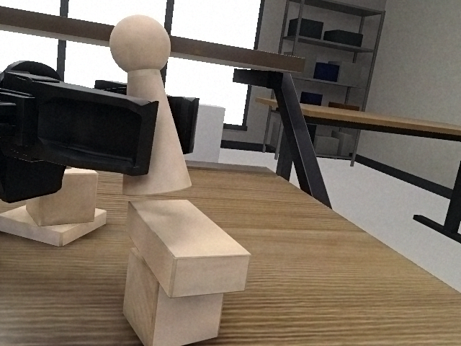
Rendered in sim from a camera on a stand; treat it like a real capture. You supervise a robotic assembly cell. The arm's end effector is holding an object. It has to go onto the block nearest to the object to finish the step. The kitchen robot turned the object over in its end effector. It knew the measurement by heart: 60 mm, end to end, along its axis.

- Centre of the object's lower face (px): (157, 190)
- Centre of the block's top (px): (182, 223)
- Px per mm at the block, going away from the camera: 0.9
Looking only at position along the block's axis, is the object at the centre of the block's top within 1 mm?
No
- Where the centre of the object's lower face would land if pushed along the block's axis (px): (153, 230)
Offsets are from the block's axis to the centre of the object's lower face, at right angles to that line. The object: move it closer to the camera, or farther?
Farther
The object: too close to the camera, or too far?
Too close
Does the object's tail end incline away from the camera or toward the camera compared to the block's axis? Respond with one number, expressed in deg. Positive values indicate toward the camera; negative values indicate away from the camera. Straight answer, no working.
-7
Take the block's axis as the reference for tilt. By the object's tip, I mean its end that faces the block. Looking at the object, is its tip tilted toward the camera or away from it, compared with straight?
toward
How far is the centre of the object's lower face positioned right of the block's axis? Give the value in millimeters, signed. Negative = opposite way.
-10.8
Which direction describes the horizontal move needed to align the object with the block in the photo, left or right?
Right
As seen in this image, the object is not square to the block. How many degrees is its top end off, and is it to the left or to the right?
13 degrees, to the left
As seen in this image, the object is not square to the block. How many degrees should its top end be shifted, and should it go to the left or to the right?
13 degrees, to the right
